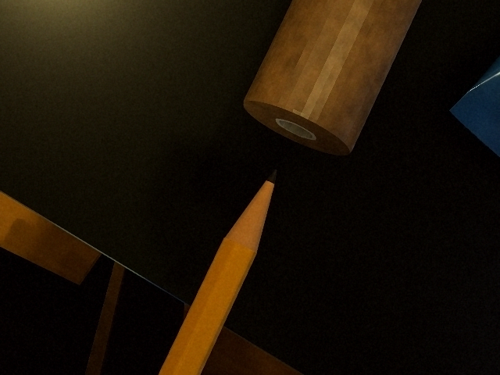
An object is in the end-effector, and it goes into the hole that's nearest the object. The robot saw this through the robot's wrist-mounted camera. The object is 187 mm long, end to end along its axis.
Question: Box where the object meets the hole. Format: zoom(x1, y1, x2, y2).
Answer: zoom(120, 110, 350, 340)
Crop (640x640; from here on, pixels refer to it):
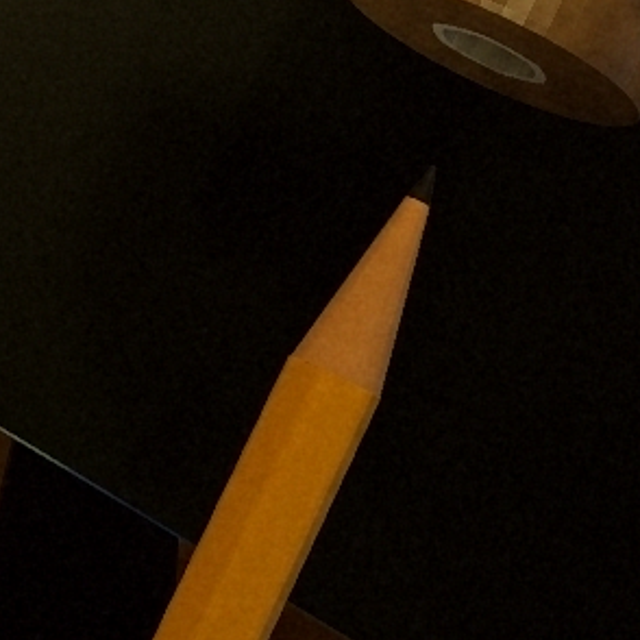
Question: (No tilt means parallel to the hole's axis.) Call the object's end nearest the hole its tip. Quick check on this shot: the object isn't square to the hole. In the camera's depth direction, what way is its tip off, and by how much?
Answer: Away from the camera, 5°
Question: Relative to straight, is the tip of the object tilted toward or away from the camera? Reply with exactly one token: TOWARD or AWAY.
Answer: AWAY
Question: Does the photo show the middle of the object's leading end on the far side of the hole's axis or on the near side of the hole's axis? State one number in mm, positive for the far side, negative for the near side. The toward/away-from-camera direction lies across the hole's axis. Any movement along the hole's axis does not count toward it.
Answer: -4.1
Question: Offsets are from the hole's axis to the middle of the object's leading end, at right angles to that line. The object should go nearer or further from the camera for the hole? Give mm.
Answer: Further, 4.1 mm.
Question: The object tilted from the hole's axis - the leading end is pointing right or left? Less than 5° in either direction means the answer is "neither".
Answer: neither
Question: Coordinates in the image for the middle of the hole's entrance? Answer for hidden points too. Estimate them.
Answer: (488, 53)
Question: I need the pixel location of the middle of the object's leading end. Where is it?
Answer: (434, 166)
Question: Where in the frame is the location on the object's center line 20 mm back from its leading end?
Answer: (316, 415)
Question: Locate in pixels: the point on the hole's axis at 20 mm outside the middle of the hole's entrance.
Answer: (376, 289)
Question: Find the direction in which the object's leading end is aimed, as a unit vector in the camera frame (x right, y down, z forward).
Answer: [0.43, -0.89, 0.16]
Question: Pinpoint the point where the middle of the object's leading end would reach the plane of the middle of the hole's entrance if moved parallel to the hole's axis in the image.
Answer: (493, 42)
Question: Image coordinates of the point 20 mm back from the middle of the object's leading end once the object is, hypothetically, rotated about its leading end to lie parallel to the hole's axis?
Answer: (316, 414)
